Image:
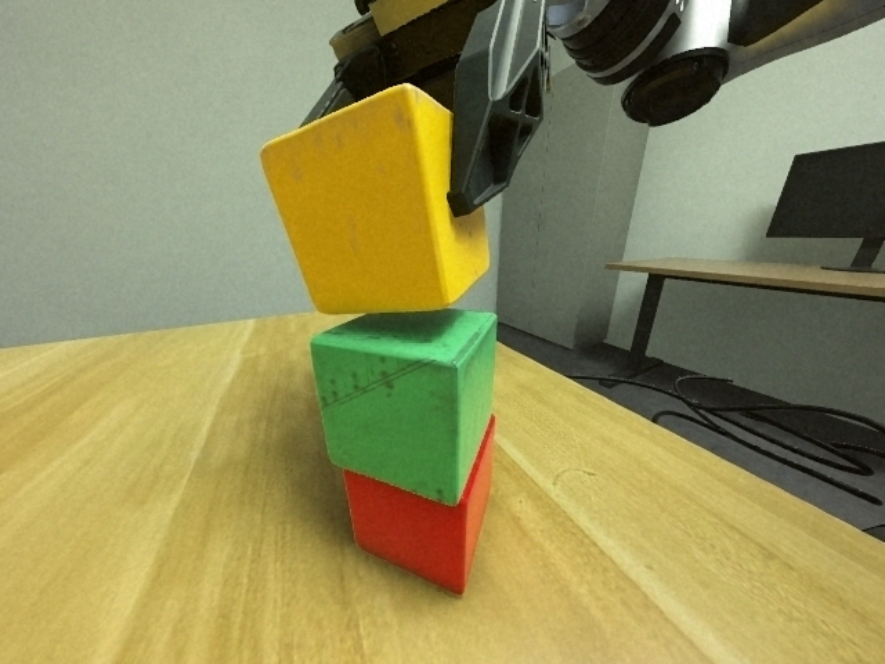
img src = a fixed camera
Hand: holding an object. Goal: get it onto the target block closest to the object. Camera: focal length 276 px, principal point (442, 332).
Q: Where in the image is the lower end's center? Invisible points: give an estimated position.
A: (412, 290)
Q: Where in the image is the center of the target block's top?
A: (414, 322)
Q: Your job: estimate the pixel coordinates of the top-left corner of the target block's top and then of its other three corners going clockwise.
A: (304, 337), (390, 301), (498, 311), (459, 363)
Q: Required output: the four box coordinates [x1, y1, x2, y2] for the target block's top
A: [304, 301, 498, 363]
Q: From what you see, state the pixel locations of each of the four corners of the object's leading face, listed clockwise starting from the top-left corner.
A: (314, 317), (391, 279), (492, 269), (450, 312)
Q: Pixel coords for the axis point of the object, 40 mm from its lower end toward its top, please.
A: (377, 136)
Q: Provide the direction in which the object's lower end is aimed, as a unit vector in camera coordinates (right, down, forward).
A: [0.18, 0.91, 0.38]
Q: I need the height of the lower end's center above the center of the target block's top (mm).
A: 7.5 mm
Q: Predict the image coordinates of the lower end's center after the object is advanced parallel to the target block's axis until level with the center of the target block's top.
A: (413, 314)
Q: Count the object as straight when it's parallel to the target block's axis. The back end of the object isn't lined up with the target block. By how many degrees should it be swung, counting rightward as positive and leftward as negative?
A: +10°
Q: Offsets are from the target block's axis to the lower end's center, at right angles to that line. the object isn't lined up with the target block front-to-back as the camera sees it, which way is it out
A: back, away from the camera
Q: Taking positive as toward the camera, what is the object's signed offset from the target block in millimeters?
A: -8.6 mm
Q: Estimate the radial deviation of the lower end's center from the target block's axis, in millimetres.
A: 8.6 mm
